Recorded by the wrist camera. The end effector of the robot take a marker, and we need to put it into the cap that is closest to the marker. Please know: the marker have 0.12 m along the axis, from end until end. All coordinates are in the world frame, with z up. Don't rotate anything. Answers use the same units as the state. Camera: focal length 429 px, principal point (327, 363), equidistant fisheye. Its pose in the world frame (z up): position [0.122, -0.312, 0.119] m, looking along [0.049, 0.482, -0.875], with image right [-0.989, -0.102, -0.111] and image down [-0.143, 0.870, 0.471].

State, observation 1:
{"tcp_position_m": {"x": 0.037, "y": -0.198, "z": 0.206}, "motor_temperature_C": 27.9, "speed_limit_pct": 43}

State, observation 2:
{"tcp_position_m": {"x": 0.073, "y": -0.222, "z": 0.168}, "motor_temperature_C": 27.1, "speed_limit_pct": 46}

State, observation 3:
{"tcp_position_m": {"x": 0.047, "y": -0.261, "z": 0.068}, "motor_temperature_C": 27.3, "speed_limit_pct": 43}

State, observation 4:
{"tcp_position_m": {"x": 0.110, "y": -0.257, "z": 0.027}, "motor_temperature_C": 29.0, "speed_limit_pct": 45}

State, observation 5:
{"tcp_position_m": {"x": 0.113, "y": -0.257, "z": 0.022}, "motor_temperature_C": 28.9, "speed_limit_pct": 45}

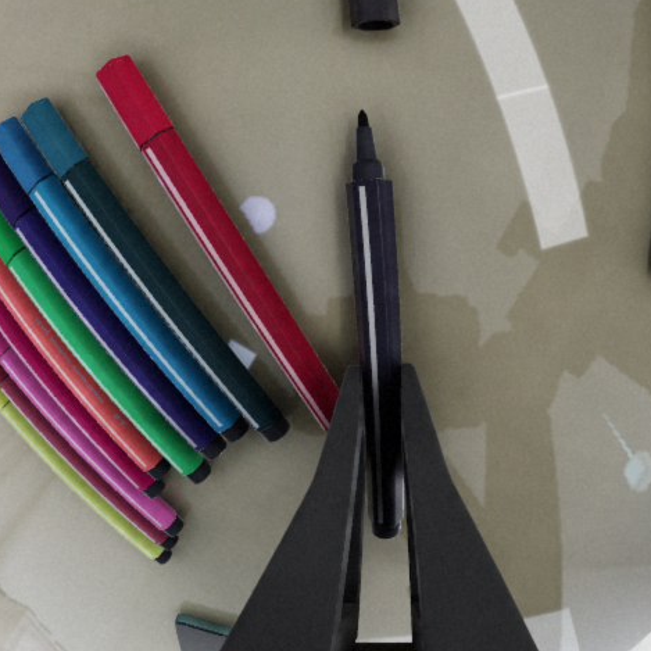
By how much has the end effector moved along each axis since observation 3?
{"x": 0.066, "y": 0.004, "z": -0.046}
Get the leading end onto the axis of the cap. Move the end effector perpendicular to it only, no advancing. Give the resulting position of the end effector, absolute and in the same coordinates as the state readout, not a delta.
{"x": 0.108, "y": -0.258, "z": 0.022}
